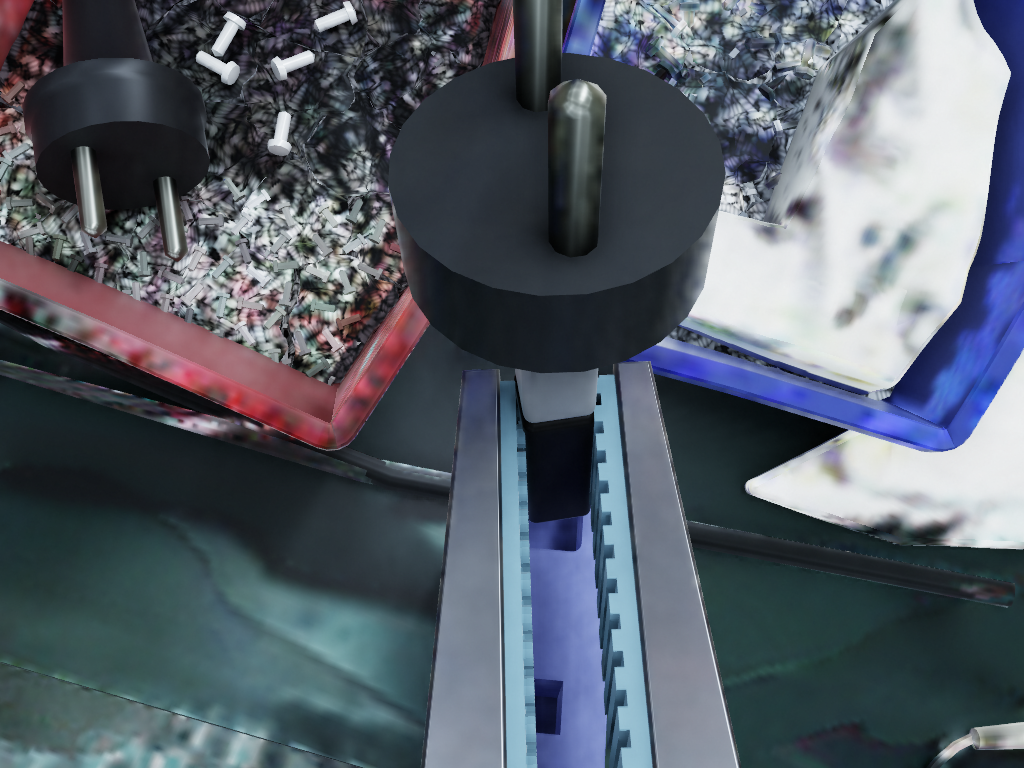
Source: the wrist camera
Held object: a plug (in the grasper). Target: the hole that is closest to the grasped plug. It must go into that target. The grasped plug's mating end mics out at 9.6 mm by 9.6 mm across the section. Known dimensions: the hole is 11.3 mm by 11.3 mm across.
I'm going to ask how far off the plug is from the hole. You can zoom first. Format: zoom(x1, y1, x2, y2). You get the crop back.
zoom(380, 380, 710, 710)
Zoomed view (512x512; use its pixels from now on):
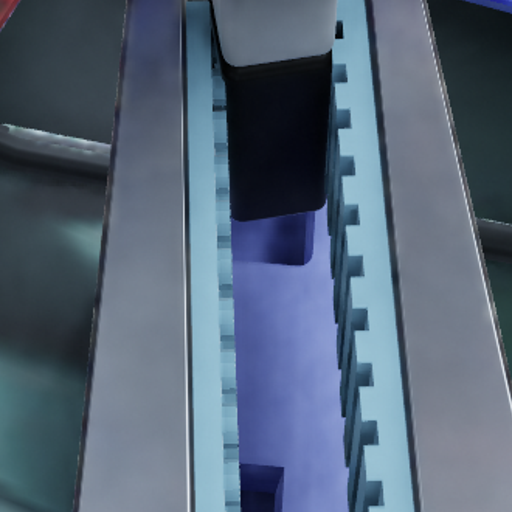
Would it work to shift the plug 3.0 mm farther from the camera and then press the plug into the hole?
No. Swing the plug's back end 5° right and 4° closer to the camera, pivoting on its leading end. Roll it 13° clockwise, as seen from its back end. Then make that move, and push it straight in.
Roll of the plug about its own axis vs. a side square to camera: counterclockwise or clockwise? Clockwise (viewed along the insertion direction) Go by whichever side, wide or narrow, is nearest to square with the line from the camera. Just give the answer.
counterclockwise
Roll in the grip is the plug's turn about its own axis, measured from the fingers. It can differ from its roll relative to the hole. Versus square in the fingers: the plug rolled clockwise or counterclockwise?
counterclockwise
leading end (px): (270,176)
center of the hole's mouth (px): (262,212)
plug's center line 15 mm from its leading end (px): (271,98)
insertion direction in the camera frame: [-0.04, 0.47, 0.88]
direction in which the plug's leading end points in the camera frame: [0.03, 0.55, 0.83]
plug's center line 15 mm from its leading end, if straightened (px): (283,112)
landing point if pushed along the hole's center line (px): (259,238)
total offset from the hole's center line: 3.0 mm
